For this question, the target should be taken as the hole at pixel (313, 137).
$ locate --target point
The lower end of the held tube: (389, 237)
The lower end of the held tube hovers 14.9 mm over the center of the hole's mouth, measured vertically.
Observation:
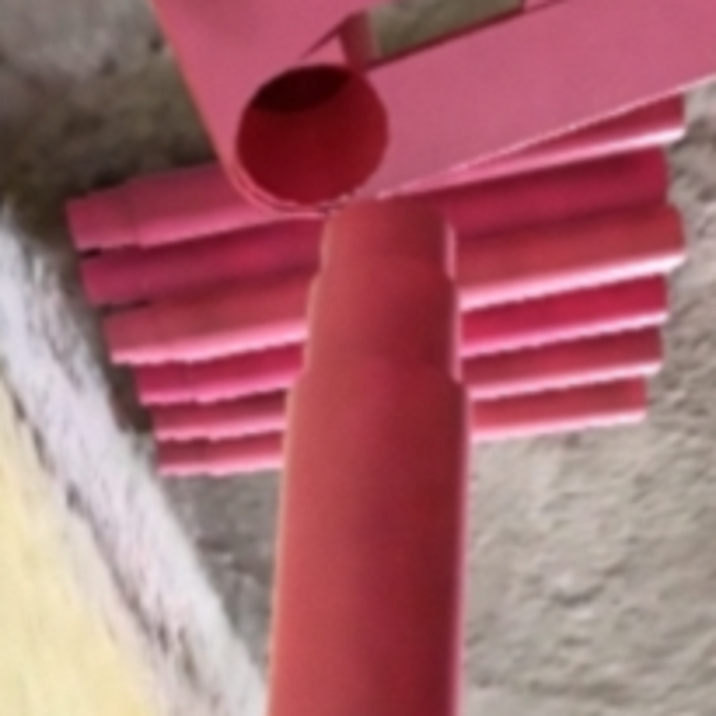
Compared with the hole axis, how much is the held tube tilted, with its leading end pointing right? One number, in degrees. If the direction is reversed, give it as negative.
+16.6

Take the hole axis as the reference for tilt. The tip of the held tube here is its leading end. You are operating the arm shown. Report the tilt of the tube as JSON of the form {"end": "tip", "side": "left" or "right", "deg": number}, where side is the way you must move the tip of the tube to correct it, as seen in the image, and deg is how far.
{"end": "tip", "side": "left", "deg": 16.6}

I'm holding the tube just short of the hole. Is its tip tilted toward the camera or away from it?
Toward the camera.

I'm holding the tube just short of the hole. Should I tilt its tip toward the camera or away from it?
Away from the camera.

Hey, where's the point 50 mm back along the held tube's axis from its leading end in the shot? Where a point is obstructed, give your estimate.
(370, 584)

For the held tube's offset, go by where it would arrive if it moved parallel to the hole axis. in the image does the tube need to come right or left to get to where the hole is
left

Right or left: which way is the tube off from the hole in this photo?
It's off to the right.

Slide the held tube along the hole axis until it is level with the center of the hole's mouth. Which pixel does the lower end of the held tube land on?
(369, 168)

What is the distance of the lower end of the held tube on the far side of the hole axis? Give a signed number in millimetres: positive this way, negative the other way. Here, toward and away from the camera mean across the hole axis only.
+7.3

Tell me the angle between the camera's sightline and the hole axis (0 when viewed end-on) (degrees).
35.3 degrees
